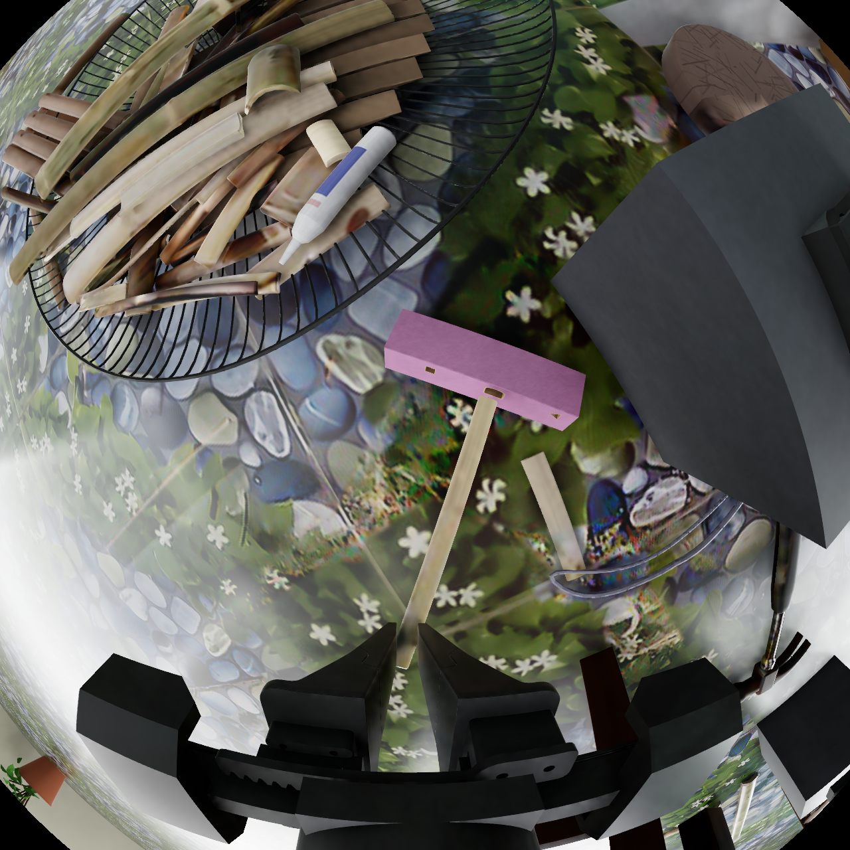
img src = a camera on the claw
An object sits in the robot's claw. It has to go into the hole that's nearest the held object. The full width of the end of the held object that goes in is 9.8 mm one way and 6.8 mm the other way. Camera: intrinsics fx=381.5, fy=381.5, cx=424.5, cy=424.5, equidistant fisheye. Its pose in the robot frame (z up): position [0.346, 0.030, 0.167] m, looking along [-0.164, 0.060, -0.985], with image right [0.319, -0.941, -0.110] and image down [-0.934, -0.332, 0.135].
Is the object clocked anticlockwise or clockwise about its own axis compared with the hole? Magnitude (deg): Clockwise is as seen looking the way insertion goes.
Clockwise, 1°
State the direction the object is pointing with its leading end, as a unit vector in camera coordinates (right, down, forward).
[0.33, -0.88, 0.35]
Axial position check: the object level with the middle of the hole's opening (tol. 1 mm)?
No
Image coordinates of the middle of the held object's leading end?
(488, 399)
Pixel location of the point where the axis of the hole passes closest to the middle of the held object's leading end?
(490, 405)
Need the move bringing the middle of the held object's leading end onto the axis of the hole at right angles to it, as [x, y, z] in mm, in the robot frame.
[-2.9, -2.6, -5.1]
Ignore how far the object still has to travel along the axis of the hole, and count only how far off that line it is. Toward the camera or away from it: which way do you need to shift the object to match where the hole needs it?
Away
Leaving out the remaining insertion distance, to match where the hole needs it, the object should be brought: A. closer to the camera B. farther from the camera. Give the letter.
B
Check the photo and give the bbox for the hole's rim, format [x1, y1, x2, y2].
[484, 387, 504, 398]
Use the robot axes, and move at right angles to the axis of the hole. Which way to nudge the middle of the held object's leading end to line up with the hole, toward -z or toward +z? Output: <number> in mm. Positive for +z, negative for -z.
-5
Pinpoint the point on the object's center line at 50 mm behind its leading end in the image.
(459, 491)
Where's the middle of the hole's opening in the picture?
(494, 392)
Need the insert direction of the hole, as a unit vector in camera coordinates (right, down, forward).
[0.33, -0.88, 0.35]
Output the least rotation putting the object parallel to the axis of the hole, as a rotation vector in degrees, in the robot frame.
[0, 0, 0]
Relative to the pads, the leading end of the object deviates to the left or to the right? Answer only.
Right
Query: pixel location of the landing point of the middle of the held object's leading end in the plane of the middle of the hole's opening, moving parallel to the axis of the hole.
(492, 386)
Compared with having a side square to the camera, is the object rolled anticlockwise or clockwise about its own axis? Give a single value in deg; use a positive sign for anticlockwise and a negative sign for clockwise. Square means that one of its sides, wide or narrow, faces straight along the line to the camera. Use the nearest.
-7
